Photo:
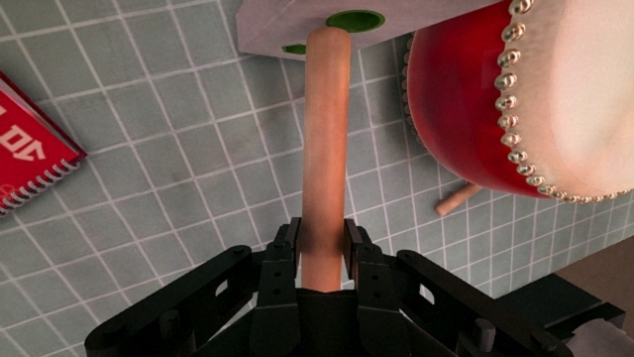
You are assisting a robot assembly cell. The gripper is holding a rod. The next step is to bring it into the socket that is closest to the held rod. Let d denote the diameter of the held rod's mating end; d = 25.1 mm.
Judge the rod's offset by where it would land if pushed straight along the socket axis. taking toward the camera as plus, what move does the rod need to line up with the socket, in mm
-2.5 mm

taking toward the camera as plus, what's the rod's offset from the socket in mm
+2.5 mm

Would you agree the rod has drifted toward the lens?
Yes

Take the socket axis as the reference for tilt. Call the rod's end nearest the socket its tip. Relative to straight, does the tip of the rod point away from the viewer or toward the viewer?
away

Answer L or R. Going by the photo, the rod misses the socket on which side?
L

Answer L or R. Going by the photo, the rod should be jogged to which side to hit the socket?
R
